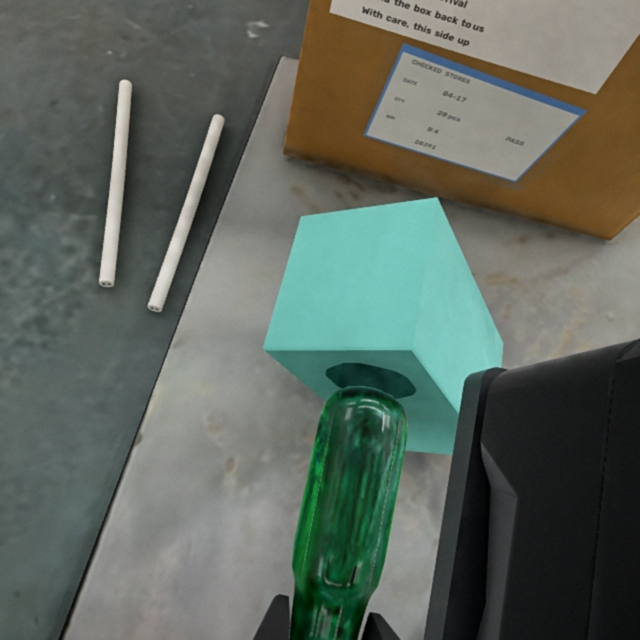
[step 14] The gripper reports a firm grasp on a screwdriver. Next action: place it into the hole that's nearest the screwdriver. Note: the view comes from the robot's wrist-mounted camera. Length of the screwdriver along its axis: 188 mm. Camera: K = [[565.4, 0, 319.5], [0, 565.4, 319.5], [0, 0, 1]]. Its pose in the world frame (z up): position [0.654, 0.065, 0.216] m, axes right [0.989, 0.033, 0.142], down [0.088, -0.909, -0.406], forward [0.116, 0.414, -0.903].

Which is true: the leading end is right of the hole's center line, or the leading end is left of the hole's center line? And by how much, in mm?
0.3 mm right

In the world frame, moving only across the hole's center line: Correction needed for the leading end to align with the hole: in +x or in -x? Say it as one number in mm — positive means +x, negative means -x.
0.0

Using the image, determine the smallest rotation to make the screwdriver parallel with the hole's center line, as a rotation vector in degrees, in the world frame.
[-12, 2, -2]

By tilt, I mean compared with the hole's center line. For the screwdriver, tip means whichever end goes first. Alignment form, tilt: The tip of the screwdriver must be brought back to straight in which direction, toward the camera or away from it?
The tip must be brought back 13° away from the camera.

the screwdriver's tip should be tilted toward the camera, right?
no

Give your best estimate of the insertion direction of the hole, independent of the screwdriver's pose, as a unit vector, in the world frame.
[0.19, 0.98, 0.00]

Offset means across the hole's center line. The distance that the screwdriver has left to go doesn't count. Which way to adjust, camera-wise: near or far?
Far.

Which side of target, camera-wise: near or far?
Near.

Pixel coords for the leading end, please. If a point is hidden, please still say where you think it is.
(370, 388)

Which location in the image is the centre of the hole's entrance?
(370, 382)

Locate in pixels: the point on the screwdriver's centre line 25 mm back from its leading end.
(352, 482)

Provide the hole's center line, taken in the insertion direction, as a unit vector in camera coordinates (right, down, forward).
[0.22, -0.88, 0.43]

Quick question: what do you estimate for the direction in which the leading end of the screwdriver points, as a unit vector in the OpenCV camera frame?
[0.21, -0.95, 0.22]

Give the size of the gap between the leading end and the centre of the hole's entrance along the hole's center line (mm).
2.5

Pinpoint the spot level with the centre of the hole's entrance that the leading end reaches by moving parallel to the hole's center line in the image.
(371, 380)

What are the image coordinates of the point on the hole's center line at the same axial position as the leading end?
(368, 390)
